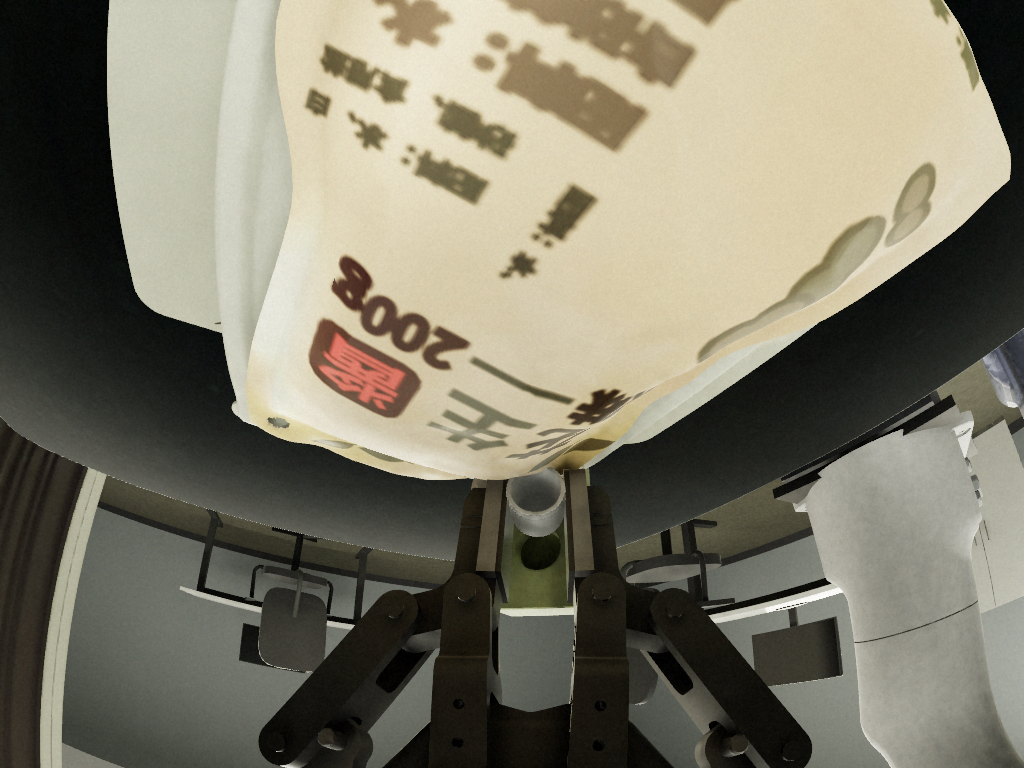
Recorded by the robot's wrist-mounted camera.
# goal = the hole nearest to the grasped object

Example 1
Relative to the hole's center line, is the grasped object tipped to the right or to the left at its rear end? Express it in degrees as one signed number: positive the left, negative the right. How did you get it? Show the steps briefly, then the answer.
Leading end at (538, 514)
10 mm back along its center line: (536, 501)
If it were straight, that would be at (532, 504)
The difference has a component of 4.6 px to the right
At about 3.19 px/mm, that's 4.6 / 3.19 = 1.4 mm
Its rear end leans asin(1.4 / 10) = 8° that way, so its leading end points to the left
=> -8
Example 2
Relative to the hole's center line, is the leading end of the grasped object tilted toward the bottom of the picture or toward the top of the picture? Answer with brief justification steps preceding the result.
Leading end at (538, 514)
10 mm back along its center line: (536, 501)
If it were straight, that would be at (532, 504)
The difference has a component of 3.1 px toward the top of the picture
At about 3.03 px/mm, that's 3.1 / 3.03 = 1.0 mm
Its rear end leans asin(1.0 / 10) = 6° that way, so its leading end points toward the bottom of the picture
=> down
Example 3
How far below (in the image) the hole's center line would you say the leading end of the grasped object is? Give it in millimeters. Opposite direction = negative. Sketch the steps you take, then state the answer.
Leading end at (538, 514), hole at (537, 547)
Gap along the axis ≈ 30.2 mm
Pushed straight in, it lands at (552, 536)
Its miss has a component of 9.8 px toward the top of the picture
Scale that way ≈ 2.46 px/mm
Offset = 9.8 / 2.46 = 4.0 mm
=> -4.0
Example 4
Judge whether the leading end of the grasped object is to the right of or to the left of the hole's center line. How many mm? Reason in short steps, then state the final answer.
Leading end at (538, 514), hole at (537, 547)
Gap along the axis ≈ 30.2 mm
Pushed straight in, it lands at (552, 536)
Its miss has a component of 15.1 px to the right
Scale that way ≈ 2.55 px/mm
Offset = 15.1 / 2.55 = 5.9 mm
=> 5.9 mm right
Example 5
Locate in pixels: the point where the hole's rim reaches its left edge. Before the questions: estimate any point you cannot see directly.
(514, 548)
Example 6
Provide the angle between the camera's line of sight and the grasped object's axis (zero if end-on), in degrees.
23
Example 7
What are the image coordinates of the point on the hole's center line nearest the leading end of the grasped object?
(520, 527)
